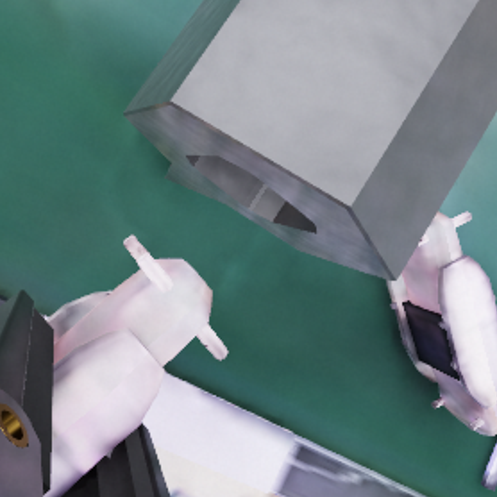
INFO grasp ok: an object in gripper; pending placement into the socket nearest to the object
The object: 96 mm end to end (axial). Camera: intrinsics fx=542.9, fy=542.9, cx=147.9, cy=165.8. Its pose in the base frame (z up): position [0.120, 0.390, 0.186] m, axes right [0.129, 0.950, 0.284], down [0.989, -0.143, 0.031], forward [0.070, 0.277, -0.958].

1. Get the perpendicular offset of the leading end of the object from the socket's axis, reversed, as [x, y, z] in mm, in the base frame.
[-0.3, -0.3, -0.4]

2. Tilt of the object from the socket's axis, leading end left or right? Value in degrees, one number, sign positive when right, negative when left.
16

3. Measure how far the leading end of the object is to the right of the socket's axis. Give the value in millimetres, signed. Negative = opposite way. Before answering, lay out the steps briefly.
Leading end at (196, 274), socket at (248, 192)
Gap along the axis ≈ 23.9 mm
Pushed straight in, it lands at (249, 193)
Its miss has a component of 2.1 px right
Scale that way ≈ 4.1 px/mm
Offset = 2.1 / 4.1 = 0.5 mm
Answer: 0.5

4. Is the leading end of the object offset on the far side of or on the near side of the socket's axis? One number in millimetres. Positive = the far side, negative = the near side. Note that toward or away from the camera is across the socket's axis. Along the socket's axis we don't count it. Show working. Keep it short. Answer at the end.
Leading end at (196, 274), socket at (248, 192)
Gap along the axis ≈ 23.9 mm
Pushed straight in, it lands at (249, 193)
Its miss has a component of 0.2 px to the near side
Scale that way ≈ 0.81 px/mm
Offset = 0.2 / 0.81 = 0.2 mm
Answer: -0.2

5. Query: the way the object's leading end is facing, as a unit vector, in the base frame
[-0.52, 0.85, 0.09]

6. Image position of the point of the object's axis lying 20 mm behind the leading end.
(132, 329)

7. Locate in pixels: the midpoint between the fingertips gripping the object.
(50, 397)

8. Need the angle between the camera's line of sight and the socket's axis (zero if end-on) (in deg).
78

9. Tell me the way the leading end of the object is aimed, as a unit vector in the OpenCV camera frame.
[0.77, -0.63, 0.11]

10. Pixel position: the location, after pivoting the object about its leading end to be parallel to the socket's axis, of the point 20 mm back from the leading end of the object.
(150, 346)

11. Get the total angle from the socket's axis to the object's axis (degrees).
16
